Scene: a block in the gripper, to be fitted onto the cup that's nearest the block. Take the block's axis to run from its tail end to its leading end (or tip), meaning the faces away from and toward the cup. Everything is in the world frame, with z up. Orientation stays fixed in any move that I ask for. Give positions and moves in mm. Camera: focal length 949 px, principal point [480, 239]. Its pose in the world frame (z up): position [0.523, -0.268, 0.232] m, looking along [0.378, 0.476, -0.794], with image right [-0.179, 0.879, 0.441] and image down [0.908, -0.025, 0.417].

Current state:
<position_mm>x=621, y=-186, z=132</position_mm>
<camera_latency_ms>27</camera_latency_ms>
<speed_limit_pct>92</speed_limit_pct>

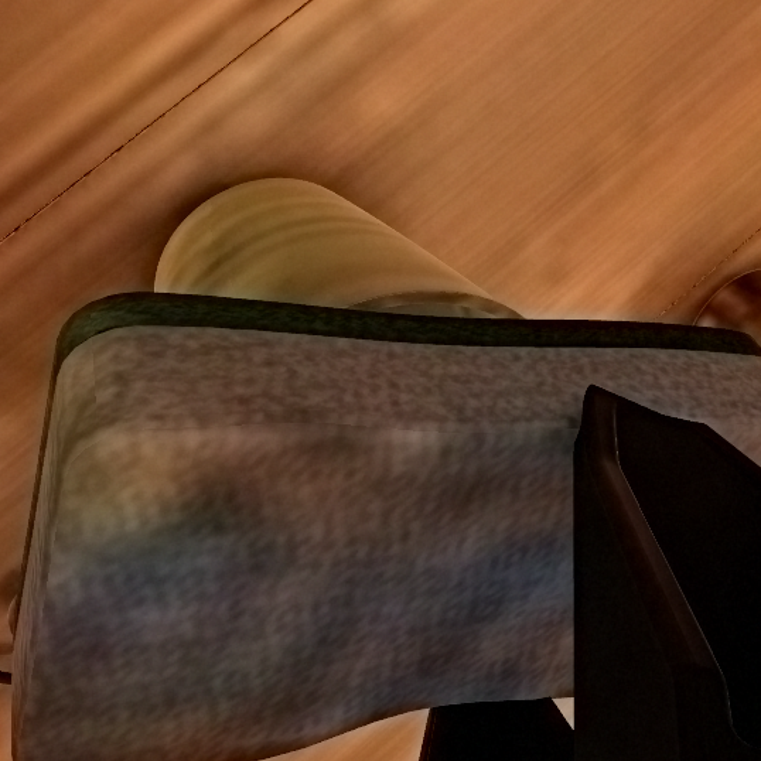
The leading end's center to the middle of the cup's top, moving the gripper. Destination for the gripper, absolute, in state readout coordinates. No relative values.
x=631, y=-186, z=122
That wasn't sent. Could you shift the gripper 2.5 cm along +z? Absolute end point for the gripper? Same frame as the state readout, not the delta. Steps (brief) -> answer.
Now at x=621, y=-186, z=132
Move by x=0, y=0, z=25
x: 621 + 0 = 621
y: -186 + 0 = -186
z: 132 + 25 = 157
Answer: x=621, y=-186, z=157
